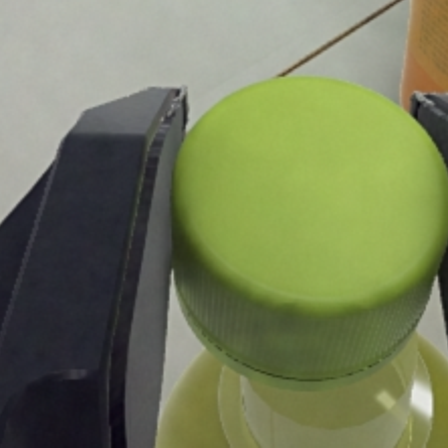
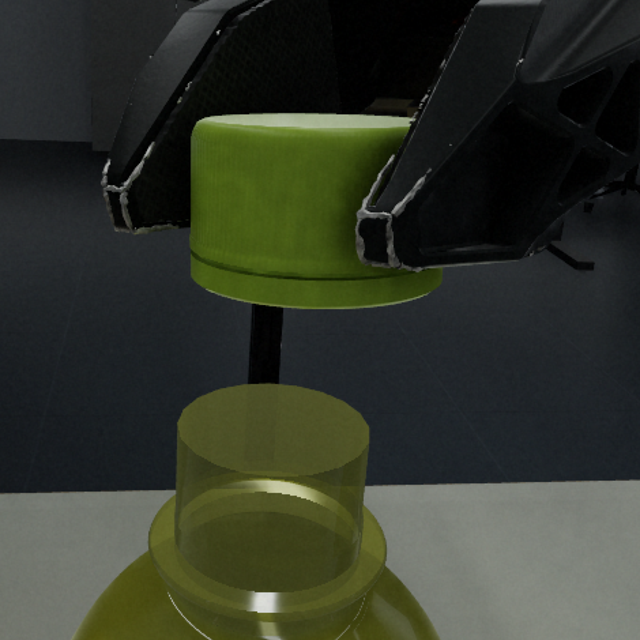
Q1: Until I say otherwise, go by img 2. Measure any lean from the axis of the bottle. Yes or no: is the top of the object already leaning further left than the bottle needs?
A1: yes
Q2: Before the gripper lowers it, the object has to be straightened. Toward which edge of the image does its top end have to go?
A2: Right
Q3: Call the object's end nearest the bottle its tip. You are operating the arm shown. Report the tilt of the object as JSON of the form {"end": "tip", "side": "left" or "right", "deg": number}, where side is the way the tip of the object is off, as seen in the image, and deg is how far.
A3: {"end": "tip", "side": "right", "deg": 3}
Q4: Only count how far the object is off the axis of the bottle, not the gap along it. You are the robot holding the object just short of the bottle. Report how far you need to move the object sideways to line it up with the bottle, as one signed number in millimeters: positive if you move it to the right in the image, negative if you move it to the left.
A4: -3.8 mm
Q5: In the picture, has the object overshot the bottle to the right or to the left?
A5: It has overshot to the right.
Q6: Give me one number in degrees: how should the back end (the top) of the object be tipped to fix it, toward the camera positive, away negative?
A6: +5°
